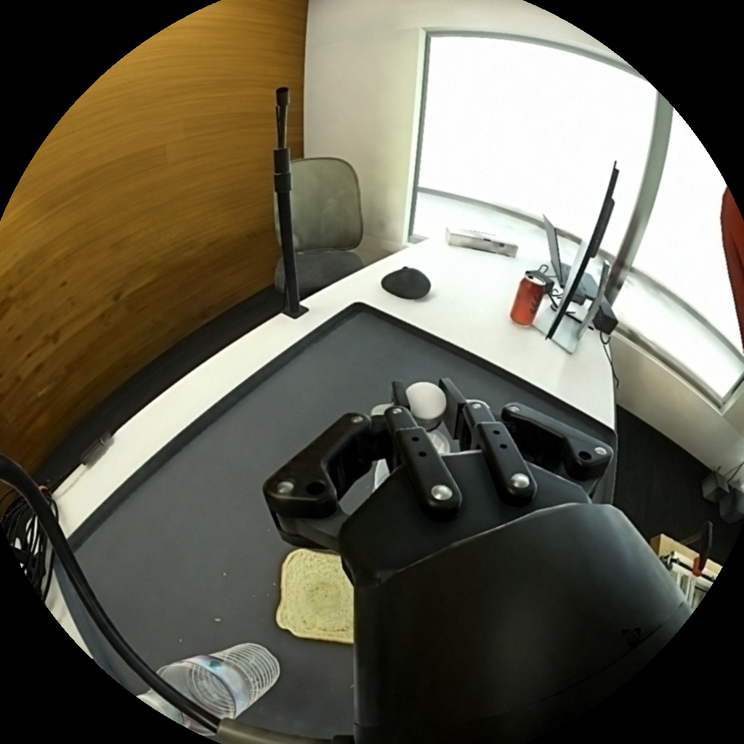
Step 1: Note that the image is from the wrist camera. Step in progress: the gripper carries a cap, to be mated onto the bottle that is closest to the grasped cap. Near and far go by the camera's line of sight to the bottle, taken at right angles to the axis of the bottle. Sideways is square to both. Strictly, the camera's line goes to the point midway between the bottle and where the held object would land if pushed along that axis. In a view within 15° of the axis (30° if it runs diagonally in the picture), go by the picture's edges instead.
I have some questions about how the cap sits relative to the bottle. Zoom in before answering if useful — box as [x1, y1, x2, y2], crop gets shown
[340, 360, 470, 490]
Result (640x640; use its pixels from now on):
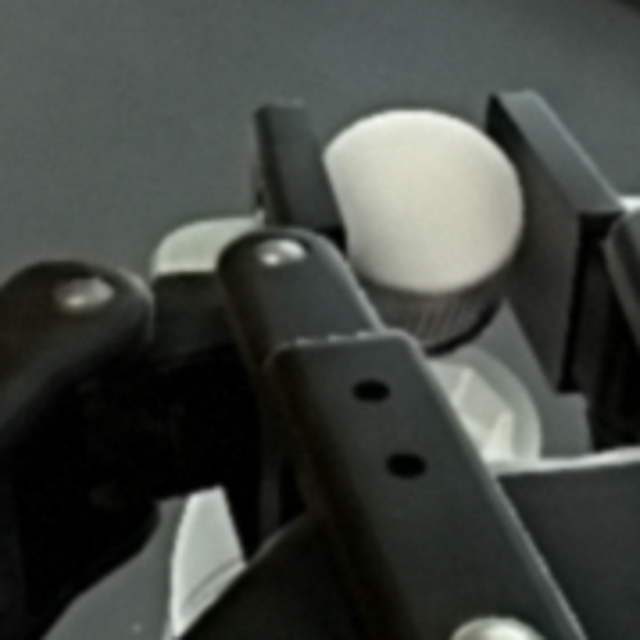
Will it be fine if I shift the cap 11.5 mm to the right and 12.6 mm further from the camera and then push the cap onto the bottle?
Not yet. That move goes the wrong way. Tilt the cap's upper end 8 degrees further from the camera, pivoting on its lower end. Shift the cap 11.5 mm to the right and 12.6 mm nearer to the camera. Then slide it straight on.
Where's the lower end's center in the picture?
(400, 264)
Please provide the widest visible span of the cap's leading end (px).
217 px
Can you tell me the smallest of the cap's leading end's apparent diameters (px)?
188 px
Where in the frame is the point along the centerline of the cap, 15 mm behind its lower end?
(418, 202)
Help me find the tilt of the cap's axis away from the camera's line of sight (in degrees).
30 degrees
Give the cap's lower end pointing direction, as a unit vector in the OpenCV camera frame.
[0.01, 0.60, 0.80]
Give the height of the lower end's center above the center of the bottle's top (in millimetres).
13.5 mm
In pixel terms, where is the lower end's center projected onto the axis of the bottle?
(460, 374)
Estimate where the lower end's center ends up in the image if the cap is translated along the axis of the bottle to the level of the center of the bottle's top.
(381, 323)
